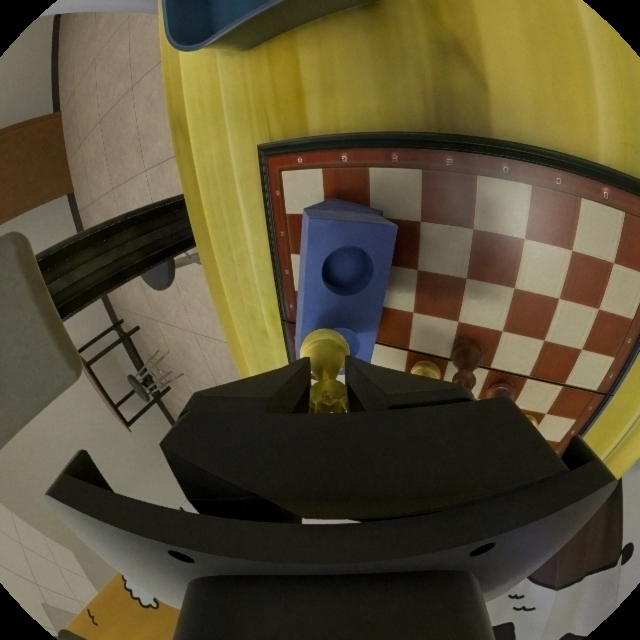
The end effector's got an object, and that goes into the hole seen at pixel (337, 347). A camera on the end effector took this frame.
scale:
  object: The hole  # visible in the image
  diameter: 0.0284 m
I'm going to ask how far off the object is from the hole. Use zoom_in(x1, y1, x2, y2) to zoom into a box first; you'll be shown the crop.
zoom_in(190, 260, 420, 490)
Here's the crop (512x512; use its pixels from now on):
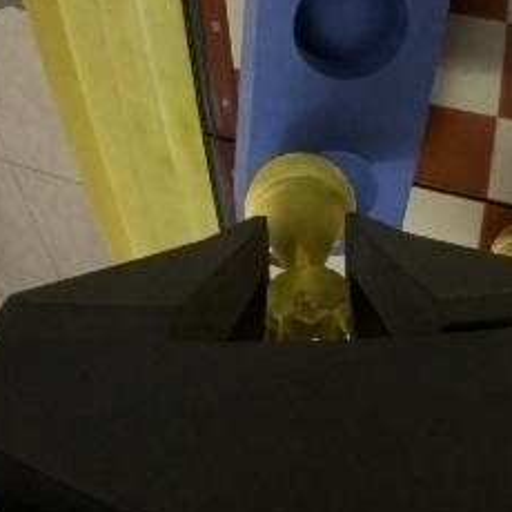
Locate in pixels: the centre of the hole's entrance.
(328, 195)
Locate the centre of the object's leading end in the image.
(298, 191)
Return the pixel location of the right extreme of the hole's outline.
(378, 179)
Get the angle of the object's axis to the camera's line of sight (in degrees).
38
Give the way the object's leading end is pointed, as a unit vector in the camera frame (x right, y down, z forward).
[-0.04, -0.54, 0.84]
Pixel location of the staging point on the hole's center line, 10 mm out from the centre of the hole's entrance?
(335, 217)
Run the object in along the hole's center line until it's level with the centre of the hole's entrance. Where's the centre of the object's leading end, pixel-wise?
(288, 153)
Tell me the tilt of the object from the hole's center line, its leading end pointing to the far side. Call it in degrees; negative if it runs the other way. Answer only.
-1
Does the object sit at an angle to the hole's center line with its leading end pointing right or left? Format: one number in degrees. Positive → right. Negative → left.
+6
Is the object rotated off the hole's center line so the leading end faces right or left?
right
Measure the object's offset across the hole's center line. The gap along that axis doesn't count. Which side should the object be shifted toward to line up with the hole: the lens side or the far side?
the far side
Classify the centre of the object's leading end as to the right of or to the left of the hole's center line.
left
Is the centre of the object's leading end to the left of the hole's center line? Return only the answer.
yes
